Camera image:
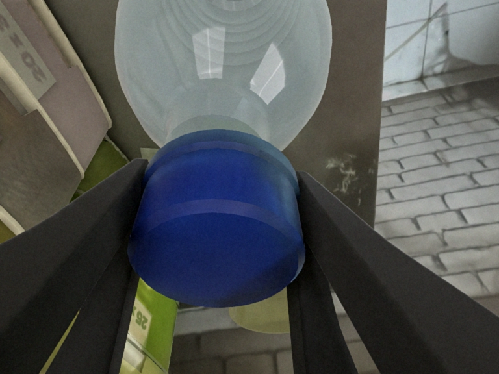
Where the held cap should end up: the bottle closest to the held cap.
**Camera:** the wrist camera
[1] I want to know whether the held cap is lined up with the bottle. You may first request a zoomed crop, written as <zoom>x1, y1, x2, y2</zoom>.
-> <zoom>100, 60, 350, 310</zoom>
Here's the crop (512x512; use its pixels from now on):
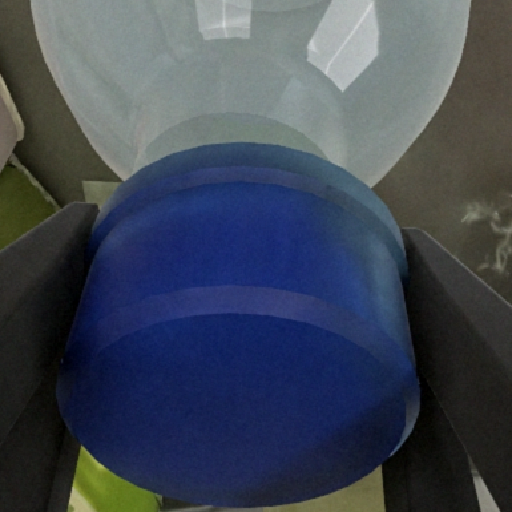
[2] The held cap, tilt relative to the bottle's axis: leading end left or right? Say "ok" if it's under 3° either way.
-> ok
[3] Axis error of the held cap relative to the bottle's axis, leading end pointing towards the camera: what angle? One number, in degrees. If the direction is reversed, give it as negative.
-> 1
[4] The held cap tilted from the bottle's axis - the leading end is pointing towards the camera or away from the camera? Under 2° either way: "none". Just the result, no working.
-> none
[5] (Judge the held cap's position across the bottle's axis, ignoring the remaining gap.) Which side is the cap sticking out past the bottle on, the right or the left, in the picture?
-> right
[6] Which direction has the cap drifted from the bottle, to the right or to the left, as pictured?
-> It has drifted to the right.
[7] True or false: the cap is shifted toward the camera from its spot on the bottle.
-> False
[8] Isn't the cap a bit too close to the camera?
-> No
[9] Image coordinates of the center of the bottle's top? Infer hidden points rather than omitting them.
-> (237, 206)
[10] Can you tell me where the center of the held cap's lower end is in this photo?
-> (249, 275)
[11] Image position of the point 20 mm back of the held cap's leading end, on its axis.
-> (240, 426)
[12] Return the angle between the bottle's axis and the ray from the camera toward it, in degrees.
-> 38°
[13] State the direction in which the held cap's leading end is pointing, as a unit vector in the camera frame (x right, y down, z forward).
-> [-0.02, -0.68, 0.74]
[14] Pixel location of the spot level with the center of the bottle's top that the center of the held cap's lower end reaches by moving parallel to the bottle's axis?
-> (252, 218)
